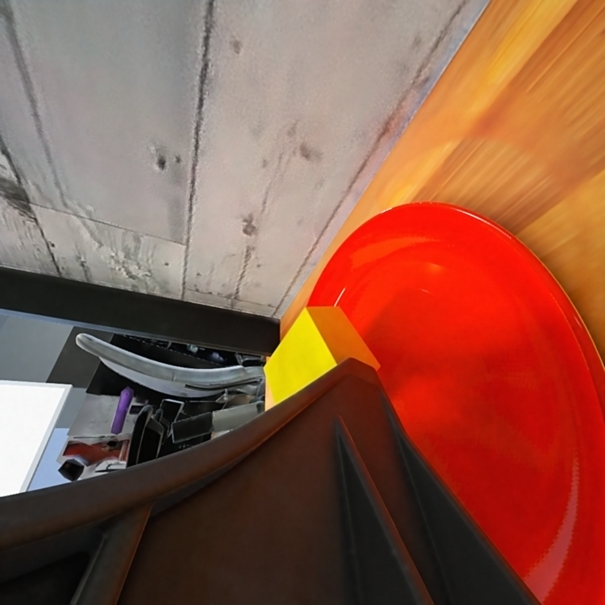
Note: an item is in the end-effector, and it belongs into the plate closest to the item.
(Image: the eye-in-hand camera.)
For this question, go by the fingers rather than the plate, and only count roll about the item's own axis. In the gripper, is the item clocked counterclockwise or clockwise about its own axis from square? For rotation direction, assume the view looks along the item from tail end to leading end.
Counterclockwise

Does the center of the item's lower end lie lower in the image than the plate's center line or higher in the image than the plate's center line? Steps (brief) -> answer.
Leading end at (333, 362), plate at (351, 394)
Gap along the axis ≈ 10.5 mm
Pushed straight in, it lands at (352, 364)
Its miss has a component of 30.0 px up in the image
Scale that way ≈ 2.11 px/mm
Offset = 30.0 / 2.11 = 14.2 mm
Final answer: Higher

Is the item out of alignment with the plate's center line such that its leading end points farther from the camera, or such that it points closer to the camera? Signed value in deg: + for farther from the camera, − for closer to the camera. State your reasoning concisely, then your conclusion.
If it were straight, the item would be seen about 62° from end-on
It's seen about 46° from end-on
Its tail end leans 62 - 46 = 16° closer to the camera, so its leading end points farther from the camera
Final answer: 16

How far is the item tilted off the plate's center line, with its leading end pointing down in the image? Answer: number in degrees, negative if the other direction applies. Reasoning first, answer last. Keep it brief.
Leading end at (333, 362)
20 mm back along its center line: (301, 358)
If it were straight, that would be at (295, 357)
The difference has a component of 0.8 px down in the image
At about 2.25 px/mm, that's 0.8 / 2.25 = 0.4 mm
Its tail end leans asin(0.4 / 20) = 1° that way, so its leading end points up in the image
Final answer: -1

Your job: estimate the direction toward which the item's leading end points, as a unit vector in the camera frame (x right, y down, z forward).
[0.79, 0.21, 0.57]
